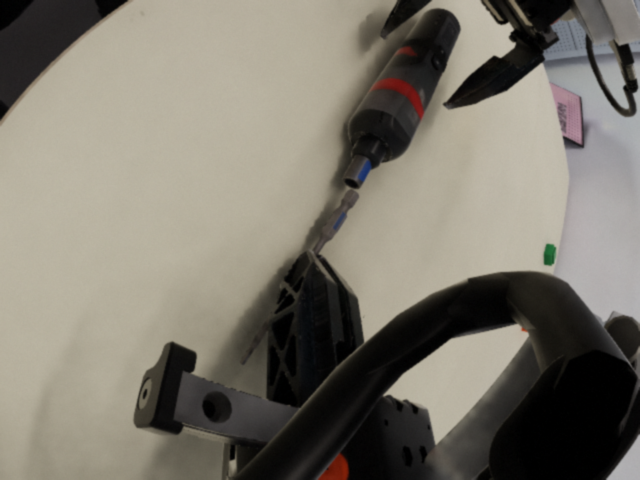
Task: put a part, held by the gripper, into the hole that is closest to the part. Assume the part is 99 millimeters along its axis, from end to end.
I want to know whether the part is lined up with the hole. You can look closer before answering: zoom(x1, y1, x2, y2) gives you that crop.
zoom(290, 150, 390, 250)
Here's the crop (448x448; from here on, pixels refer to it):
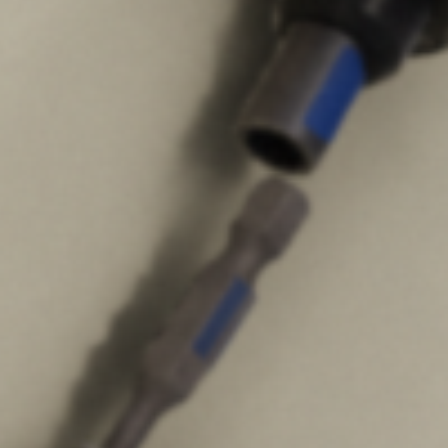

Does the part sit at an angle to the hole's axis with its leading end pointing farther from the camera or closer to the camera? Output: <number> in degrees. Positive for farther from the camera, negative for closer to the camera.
-6

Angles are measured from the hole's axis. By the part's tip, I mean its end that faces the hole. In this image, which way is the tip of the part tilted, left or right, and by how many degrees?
Right, 4 degrees

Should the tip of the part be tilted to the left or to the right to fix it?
The tip should be tilted to the left.

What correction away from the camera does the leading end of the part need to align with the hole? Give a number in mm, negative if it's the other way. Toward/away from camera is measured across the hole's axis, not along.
0.5
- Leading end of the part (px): (288, 190)
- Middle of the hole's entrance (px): (274, 149)
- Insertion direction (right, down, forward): [0.48, -0.85, 0.24]
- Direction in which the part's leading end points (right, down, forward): [0.54, -0.83, 0.14]
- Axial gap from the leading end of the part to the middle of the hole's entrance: 3.7 mm
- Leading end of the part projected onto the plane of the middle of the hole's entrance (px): (303, 163)
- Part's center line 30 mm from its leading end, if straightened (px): (159, 424)
